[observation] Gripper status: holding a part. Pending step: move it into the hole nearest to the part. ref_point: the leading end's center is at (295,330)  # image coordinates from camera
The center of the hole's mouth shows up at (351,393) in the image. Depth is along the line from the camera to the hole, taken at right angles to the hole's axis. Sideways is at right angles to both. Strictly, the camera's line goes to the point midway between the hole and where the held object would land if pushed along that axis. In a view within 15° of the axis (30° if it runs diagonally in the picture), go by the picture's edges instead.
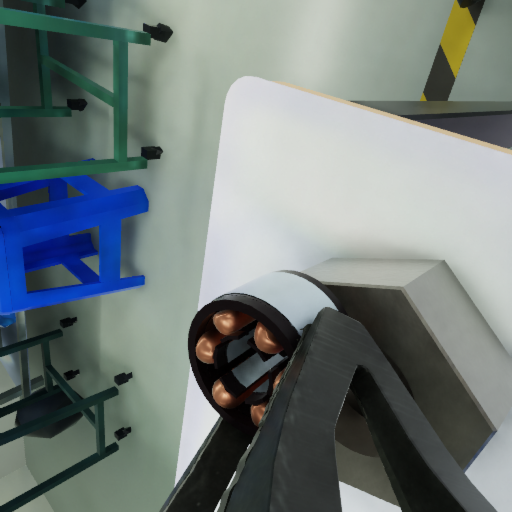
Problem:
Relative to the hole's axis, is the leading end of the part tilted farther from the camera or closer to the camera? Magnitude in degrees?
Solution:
Farther, 5 deg

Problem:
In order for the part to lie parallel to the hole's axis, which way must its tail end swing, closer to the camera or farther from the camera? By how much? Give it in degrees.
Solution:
Farther, 5 deg

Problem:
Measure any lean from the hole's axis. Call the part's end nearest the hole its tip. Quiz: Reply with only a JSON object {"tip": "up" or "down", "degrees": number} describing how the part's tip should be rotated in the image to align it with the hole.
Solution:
{"tip": "down", "degrees": 4}

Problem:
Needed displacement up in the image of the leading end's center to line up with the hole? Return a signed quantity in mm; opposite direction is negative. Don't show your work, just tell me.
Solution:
-22.3

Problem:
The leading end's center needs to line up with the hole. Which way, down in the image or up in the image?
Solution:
Down

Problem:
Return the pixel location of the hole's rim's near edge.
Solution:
(397,365)

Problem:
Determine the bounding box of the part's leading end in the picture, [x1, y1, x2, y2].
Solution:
[245, 270, 354, 389]

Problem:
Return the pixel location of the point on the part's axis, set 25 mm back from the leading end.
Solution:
(238,372)

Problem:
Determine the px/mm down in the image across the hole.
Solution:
3.7

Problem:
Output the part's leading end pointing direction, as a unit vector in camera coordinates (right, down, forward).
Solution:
[0.59, -0.26, 0.76]

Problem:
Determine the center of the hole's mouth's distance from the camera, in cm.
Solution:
13.5 cm

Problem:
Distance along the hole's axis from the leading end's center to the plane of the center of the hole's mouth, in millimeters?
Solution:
9.6 mm

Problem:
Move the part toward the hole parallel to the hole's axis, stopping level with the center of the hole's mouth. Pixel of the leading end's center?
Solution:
(316,318)
